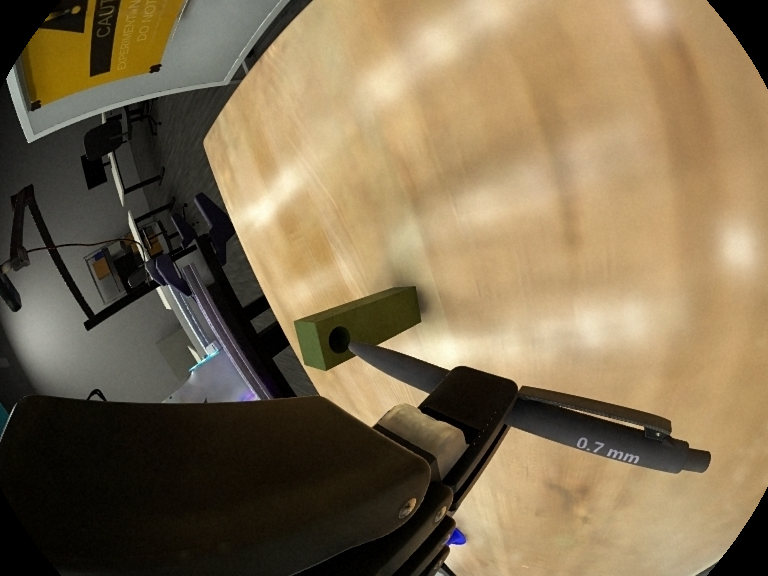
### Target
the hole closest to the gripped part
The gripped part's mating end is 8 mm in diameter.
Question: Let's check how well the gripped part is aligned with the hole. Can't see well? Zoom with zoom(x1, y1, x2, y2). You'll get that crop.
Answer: zoom(310, 280, 430, 400)
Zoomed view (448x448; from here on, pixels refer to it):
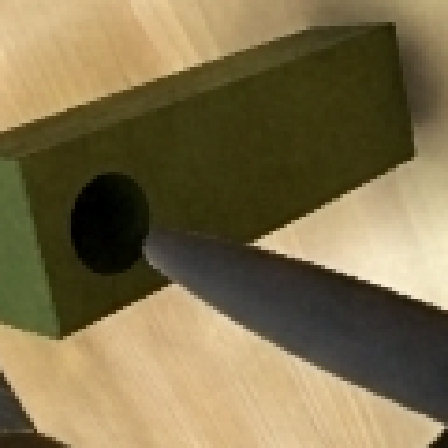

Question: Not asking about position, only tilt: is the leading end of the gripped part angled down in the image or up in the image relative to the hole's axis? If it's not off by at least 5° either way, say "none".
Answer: up

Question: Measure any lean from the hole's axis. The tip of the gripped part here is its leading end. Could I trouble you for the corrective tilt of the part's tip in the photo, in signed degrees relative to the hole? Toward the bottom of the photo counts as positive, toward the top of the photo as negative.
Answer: +11°

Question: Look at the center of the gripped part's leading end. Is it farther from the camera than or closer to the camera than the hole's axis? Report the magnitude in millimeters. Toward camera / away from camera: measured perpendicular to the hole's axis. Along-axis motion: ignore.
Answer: 3.4 mm closer

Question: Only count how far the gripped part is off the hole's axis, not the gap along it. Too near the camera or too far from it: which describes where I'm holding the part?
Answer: Too near the camera.

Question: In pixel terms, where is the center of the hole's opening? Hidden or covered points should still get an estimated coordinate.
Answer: (111, 224)

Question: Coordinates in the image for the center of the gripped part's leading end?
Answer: (154, 244)

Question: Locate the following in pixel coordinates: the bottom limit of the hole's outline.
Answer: (104, 275)

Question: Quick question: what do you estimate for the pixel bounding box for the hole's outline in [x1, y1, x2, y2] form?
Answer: [70, 172, 150, 275]

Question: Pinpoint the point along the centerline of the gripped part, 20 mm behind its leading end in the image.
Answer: (278, 296)

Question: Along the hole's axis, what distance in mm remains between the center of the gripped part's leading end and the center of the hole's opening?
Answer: 12.5 mm

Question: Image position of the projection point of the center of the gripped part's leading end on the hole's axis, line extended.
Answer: (177, 232)

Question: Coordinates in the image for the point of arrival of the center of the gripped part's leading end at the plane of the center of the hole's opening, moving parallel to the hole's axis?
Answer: (88, 234)
